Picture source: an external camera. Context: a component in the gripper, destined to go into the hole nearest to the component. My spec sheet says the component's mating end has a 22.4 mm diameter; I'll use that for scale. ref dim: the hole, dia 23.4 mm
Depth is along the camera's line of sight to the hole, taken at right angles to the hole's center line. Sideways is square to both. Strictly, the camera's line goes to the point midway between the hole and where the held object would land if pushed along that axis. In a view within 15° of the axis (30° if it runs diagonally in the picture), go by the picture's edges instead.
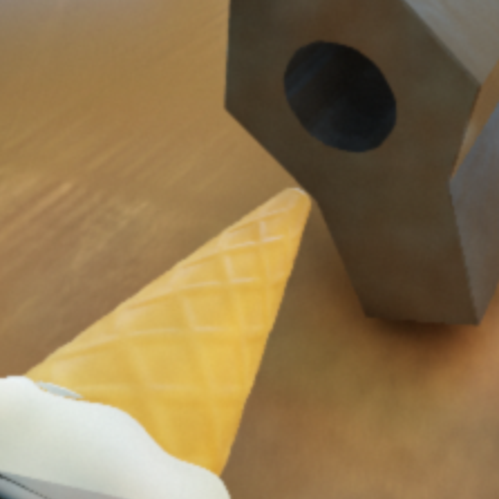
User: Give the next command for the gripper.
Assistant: Swing the component's rear end 2.8° left and 2.2° closer to the camera, pivoting on its leading end. Move the component 6.2 mm left and 6.4 mm closer to the camera. Then slide it straight in.
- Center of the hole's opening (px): (338, 99)
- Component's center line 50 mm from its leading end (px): (122, 435)
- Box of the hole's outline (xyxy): [283, 41, 396, 152]
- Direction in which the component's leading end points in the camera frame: [0.37, -0.62, 0.69]
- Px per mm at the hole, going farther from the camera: 4.1
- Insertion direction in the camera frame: [0.39, -0.57, 0.72]
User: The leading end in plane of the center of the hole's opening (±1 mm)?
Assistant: No
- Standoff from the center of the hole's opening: 18.6 mm
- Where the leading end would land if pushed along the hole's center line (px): (346, 140)
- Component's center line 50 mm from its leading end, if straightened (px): (111, 419)
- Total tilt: 3.5°
